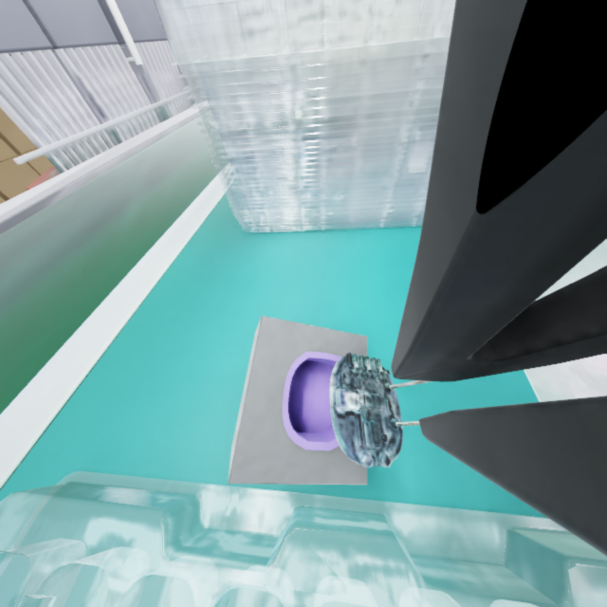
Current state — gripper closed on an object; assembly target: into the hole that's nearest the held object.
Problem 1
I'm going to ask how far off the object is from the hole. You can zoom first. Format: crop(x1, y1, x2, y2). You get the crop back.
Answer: crop(280, 280, 510, 510)
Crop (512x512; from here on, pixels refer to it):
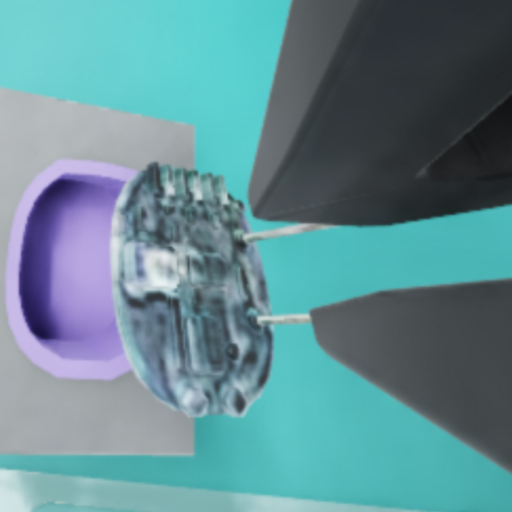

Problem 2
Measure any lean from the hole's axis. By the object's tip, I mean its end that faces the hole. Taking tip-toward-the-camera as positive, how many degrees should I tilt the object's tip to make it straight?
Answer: -7 degrees

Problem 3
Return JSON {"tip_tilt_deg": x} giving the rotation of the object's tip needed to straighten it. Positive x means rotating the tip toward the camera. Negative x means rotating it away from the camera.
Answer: {"tip_tilt_deg": -7}

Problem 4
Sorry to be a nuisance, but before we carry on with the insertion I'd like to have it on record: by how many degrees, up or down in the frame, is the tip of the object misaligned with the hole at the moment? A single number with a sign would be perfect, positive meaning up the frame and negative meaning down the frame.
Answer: -13°
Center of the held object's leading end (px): (190, 275)
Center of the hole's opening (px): (92, 260)
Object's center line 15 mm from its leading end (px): (306, 257)
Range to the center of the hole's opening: 8.5 cm
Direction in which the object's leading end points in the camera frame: [-0.43, 0.48, 0.76]
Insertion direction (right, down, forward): [-0.29, 0.32, 0.90]
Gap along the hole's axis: 29.3 mm
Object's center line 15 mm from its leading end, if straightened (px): (293, 296)
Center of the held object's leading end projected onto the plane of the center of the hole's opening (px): (93, 254)
